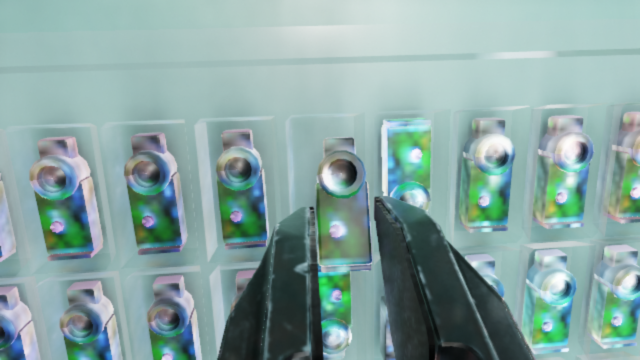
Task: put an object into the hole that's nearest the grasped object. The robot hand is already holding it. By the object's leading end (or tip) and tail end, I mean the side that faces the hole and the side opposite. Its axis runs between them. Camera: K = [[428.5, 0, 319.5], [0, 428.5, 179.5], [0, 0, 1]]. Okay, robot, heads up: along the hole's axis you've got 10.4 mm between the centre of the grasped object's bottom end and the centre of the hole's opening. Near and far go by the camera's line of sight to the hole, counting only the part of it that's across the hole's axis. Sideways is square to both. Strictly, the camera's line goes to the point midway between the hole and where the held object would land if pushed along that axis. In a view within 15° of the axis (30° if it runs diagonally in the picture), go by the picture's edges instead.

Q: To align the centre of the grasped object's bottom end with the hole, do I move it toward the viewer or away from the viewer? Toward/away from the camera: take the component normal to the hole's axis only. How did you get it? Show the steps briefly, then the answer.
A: Leading end at [341, 204], hole at [327, 187]
Gap along the axis ≈ 10.4 mm
Pushed straight in, it lands at [336, 193]
Its miss has a component of 9.5 px away from the viewer
Scale that way ≈ 3.43 px/mm
Offset = 9.5 / 3.43 = 2.8 mm
=> toward

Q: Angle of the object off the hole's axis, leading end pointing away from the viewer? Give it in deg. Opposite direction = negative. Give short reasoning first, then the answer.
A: Leading end at [341, 204]
10 mm back along its center line: [343, 200]
If it were straight, that would be at [346, 216]
The difference has a component of 15.0 px toward the viewer
At about 4.04 px/mm, that's 15.0 / 4.04 = 3.7 mm
Its tail end leans asin(3.7 / 10) = 22° that way, so its leading end points away from the viewer
=> 22

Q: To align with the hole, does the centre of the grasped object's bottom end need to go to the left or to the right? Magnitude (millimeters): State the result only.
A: left, 1.5 mm
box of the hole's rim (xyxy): [285, 112, 365, 257]
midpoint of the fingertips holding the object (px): [342, 206]
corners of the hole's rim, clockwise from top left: [285, 115], [365, 112], [365, 252], [292, 257]
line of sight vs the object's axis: 6 degrees
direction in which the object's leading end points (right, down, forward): [-0.01, 0.15, 0.99]
